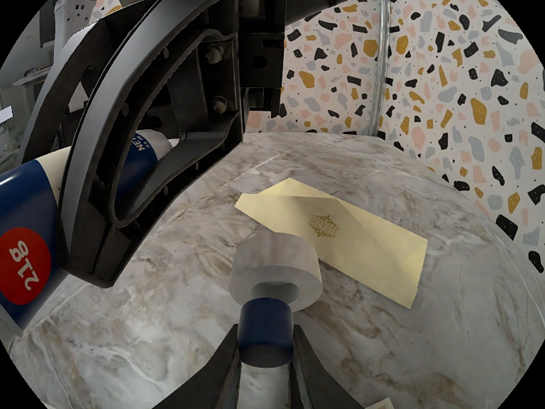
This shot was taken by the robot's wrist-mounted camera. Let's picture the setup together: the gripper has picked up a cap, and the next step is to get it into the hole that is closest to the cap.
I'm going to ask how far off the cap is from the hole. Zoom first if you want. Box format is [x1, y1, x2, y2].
[190, 240, 320, 370]
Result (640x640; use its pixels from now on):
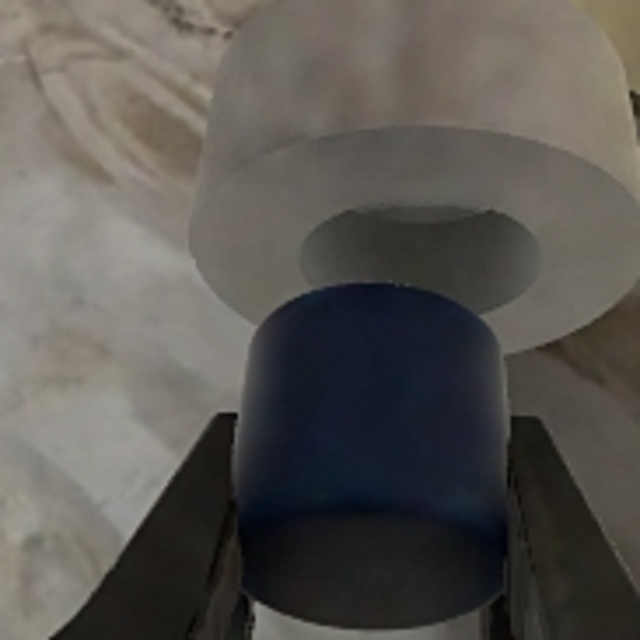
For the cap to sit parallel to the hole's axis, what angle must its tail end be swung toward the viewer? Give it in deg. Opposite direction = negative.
-15
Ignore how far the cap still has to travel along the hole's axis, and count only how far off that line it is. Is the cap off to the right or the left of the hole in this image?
The left
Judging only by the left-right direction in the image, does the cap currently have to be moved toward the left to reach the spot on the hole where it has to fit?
No
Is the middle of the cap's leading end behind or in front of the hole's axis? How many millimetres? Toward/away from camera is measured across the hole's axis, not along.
3.1 mm in front
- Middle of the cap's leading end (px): (375, 367)
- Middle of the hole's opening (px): (420, 266)
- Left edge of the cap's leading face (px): (248, 362)
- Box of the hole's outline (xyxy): [298, 198, 542, 322]
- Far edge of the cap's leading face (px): (376, 439)
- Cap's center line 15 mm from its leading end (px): (371, 484)
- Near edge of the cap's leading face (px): (375, 280)
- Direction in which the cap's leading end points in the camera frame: [0.00, -0.34, 0.94]
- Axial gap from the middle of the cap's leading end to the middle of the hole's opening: 14.5 mm
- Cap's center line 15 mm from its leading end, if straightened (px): (371, 501)
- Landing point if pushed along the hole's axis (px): (379, 252)
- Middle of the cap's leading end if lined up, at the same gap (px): (420, 380)
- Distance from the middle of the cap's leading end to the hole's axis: 5.6 mm
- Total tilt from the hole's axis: 15°
